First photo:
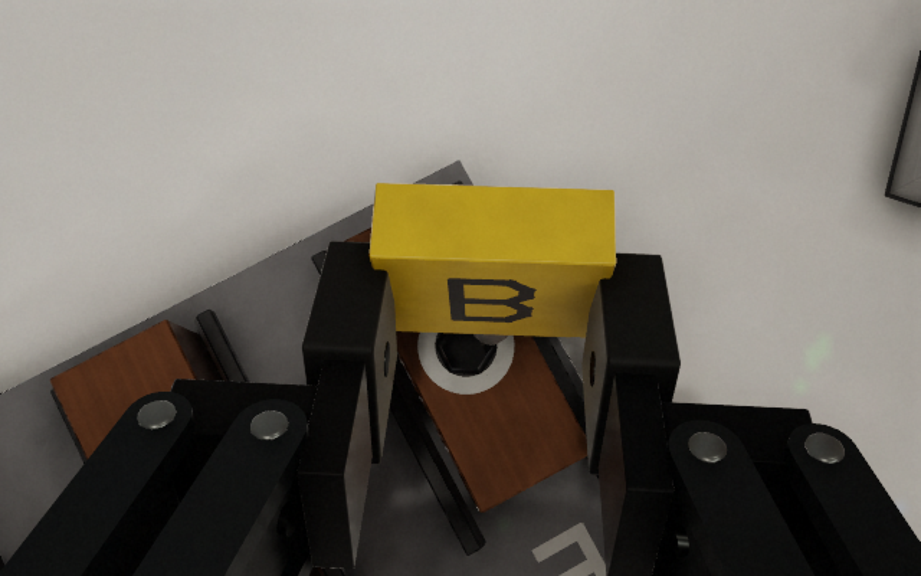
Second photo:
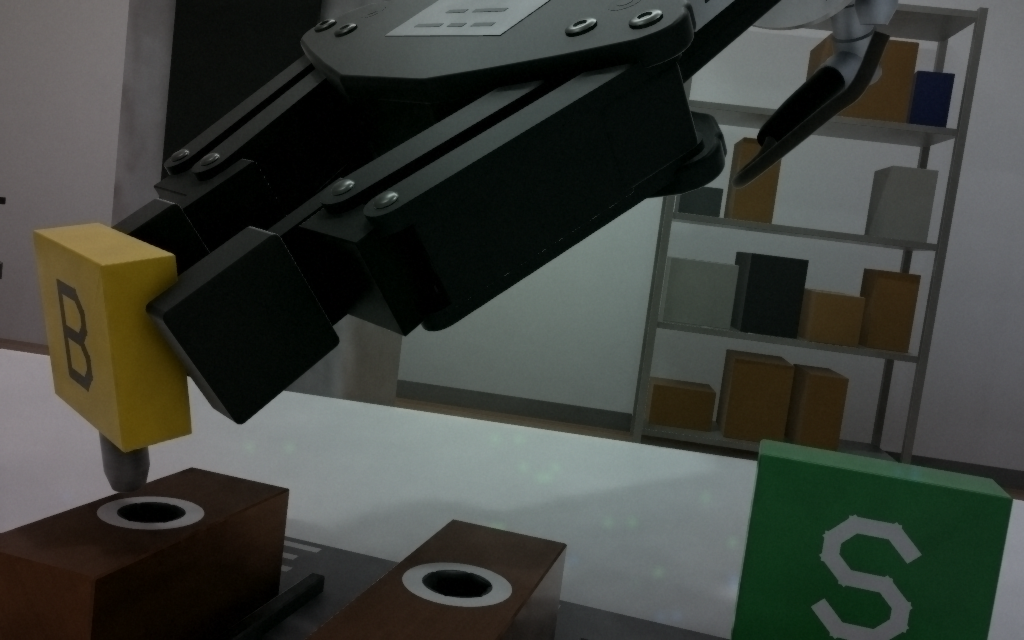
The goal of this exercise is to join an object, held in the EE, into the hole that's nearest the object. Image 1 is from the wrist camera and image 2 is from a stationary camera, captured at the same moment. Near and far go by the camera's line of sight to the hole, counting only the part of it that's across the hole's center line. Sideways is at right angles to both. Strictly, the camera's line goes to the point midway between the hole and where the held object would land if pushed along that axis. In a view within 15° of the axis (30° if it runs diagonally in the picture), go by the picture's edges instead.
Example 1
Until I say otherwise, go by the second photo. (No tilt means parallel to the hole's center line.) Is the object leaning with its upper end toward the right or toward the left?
Its upper end is leaning toward the left.

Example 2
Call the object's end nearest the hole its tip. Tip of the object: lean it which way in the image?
Left

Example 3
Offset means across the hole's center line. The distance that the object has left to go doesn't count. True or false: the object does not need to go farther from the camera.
True

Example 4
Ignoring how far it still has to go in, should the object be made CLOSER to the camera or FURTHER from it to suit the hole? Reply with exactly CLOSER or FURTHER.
CLOSER

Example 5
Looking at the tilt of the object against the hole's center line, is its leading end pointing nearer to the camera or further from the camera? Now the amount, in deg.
Further, 9 degrees

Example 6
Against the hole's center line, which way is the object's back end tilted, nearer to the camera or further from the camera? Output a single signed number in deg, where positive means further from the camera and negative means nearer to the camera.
-9

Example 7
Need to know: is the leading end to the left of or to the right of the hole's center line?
Left

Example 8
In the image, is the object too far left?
Yes
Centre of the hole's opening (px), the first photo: (466, 346)
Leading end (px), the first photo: (491, 330)
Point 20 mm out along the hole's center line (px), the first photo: (473, 330)
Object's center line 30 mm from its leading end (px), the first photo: (492, 241)
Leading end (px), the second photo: (129, 486)
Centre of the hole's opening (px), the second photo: (151, 512)
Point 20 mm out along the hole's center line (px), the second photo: (164, 371)
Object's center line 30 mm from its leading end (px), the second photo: (104, 278)
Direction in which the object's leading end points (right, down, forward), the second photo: [-0.01, 0.96, 0.29]
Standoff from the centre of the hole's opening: 3 mm
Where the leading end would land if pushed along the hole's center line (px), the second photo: (127, 506)
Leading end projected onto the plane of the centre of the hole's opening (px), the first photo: (489, 332)
